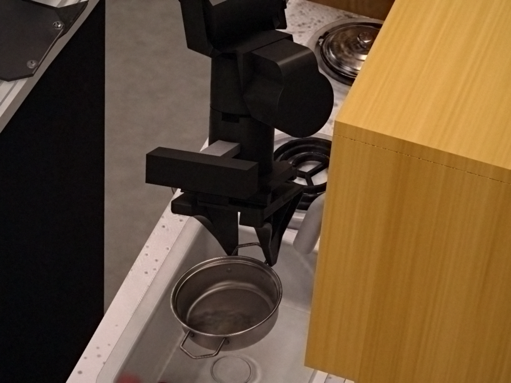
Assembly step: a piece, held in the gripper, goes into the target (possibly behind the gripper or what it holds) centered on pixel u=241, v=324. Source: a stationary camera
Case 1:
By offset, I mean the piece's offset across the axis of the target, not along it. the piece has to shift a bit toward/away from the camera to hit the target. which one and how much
away, 5.4 mm

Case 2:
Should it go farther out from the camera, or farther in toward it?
Farther out from the camera, 5.4 mm.

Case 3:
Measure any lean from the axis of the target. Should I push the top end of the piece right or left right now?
Right

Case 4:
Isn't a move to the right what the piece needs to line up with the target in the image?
Yes

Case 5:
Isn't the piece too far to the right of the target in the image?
No

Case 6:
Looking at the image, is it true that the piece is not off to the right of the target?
Yes
